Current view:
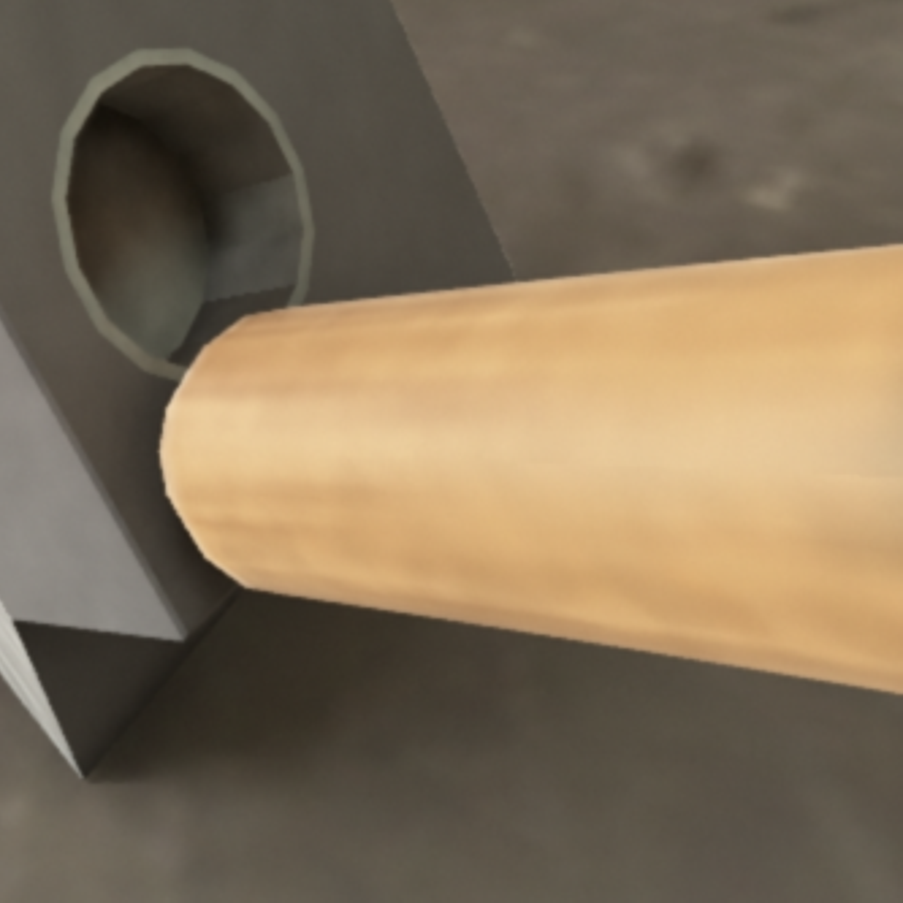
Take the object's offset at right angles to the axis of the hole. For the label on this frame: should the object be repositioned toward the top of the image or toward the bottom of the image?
Top
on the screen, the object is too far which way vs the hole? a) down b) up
a
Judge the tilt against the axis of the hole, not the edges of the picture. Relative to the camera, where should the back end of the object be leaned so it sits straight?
Away from the camera
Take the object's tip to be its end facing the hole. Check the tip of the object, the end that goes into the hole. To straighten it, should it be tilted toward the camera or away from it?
Toward the camera
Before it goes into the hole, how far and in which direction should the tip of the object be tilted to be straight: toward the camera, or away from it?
7° toward the camera
